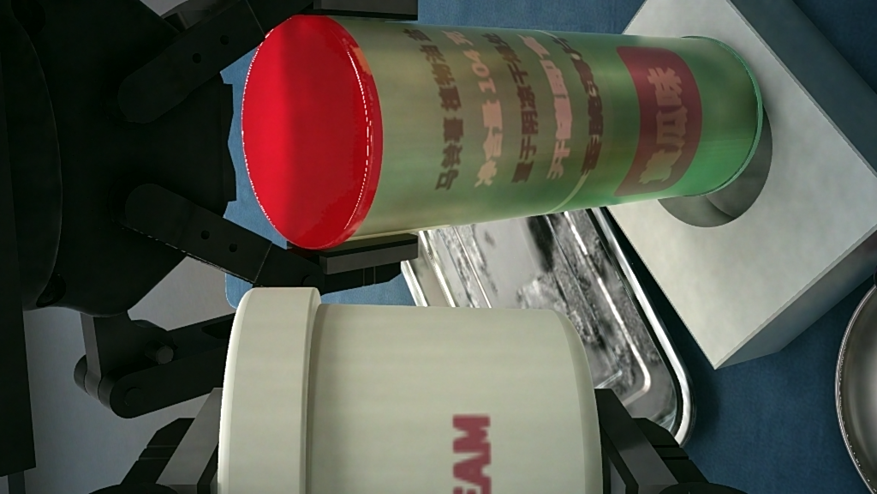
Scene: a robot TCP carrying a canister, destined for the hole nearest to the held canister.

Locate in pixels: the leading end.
[690, 117]

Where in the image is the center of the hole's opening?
[702, 147]

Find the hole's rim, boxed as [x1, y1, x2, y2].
[641, 66, 772, 226]

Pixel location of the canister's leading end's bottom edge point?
[692, 196]

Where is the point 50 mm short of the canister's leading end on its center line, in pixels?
[617, 120]

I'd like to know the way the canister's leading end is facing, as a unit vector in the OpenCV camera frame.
[0.75, -0.11, 0.65]

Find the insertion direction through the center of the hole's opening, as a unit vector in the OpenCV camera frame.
[0.81, -0.10, 0.58]

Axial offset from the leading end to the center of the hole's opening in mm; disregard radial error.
3.8 mm

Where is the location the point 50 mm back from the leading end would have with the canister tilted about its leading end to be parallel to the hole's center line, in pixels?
[609, 120]

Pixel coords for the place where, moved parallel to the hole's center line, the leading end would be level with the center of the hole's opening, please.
[696, 116]

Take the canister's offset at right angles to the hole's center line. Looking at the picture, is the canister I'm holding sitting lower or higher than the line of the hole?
higher

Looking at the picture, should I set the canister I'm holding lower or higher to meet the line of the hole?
lower

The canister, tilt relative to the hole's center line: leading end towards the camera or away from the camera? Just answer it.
away

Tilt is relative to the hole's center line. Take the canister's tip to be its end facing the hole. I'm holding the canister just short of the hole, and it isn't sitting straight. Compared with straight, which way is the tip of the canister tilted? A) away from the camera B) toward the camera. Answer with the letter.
A

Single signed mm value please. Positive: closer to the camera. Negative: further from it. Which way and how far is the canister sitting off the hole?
-2.9
